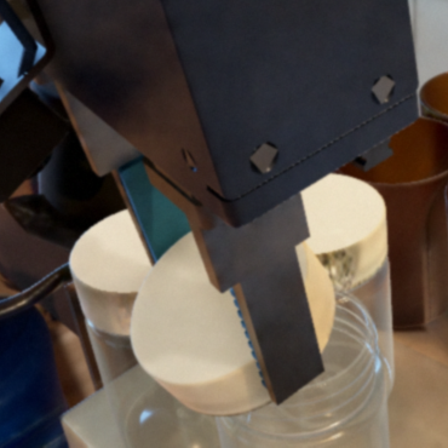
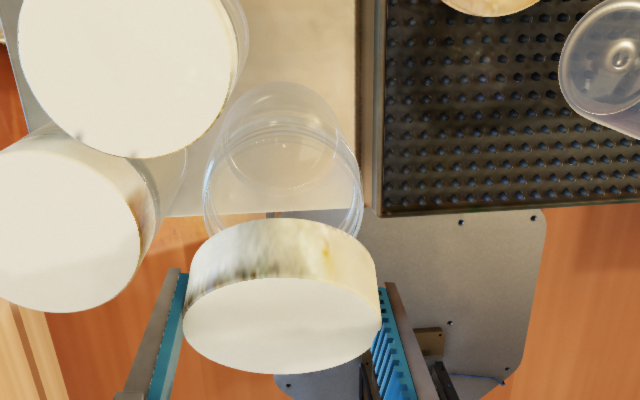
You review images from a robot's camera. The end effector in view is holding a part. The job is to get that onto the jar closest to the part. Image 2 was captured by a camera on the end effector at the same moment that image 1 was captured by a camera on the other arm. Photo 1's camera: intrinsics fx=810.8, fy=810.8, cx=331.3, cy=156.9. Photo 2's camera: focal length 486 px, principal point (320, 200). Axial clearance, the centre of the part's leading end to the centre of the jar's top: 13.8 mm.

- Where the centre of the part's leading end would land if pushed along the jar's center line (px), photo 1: (252, 357)

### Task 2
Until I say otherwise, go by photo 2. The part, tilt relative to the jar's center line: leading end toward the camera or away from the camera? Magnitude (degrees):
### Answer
23.8° toward

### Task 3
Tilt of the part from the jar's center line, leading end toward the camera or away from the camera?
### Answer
Toward

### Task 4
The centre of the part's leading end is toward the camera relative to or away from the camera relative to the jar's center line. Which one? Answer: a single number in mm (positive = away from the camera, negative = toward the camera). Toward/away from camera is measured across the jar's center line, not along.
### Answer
+17.0

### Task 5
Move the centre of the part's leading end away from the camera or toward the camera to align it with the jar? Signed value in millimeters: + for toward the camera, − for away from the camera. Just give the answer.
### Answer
+17.0
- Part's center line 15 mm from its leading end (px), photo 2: (282, 317)
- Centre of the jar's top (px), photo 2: (284, 214)
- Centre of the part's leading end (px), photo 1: (247, 325)
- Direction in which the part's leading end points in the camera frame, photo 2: [-0.03, -0.73, 0.68]
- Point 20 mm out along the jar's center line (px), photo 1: (285, 285)
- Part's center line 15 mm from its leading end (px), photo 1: (225, 300)
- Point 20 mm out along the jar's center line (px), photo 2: (284, 240)
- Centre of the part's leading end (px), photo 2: (283, 277)

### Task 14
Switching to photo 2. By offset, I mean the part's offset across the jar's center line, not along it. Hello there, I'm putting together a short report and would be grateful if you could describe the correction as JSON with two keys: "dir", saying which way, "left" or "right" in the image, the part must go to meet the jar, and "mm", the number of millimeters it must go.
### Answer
{"dir": "right", "mm": 0.7}
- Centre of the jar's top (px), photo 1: (291, 331)
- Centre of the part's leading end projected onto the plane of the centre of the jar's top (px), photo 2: (283, 256)

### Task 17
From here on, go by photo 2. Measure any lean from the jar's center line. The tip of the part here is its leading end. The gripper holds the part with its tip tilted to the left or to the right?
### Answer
The tip is tilted to the right.
